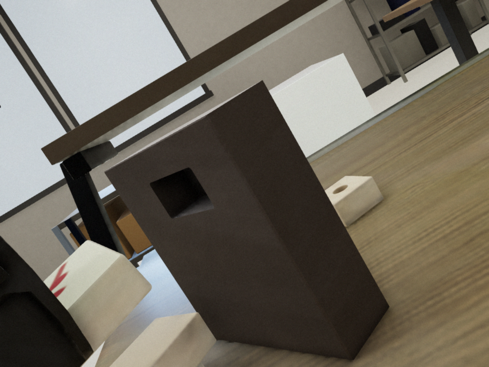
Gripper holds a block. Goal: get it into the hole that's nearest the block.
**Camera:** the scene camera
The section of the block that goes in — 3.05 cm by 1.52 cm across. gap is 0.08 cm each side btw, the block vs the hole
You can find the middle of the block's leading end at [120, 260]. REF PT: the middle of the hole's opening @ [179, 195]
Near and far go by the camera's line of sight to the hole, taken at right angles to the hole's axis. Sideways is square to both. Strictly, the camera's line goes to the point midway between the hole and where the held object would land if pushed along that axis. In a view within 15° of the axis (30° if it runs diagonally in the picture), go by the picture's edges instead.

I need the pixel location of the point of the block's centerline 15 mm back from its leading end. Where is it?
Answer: [85, 297]
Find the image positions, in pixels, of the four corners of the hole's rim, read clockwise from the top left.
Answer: [148, 183], [189, 166], [215, 208], [171, 219]
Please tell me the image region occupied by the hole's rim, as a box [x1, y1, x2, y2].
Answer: [148, 166, 215, 219]
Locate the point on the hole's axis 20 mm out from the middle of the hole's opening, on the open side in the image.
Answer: [138, 225]
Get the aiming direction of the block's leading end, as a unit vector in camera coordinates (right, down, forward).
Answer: [0.59, -0.67, 0.45]
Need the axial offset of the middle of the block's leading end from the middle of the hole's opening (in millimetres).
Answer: 34.4
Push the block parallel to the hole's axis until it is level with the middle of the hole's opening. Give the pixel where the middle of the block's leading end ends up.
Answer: [195, 202]
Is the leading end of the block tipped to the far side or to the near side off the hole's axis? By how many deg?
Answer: 8° to the near side
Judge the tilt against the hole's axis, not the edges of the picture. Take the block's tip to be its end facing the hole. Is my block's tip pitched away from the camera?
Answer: No.
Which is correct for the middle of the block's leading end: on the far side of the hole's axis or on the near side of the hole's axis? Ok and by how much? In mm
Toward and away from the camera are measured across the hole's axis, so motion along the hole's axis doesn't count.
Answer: 5.5 mm to the near side
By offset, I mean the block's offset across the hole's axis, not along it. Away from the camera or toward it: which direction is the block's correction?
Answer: Away from the camera.
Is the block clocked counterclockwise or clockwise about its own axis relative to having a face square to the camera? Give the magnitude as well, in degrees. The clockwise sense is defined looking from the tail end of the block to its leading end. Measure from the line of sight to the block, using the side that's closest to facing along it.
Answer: 25° clockwise
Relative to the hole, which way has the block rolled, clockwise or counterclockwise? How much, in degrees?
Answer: 11° clockwise
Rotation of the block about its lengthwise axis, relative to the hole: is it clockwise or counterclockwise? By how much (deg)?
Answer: 11° clockwise
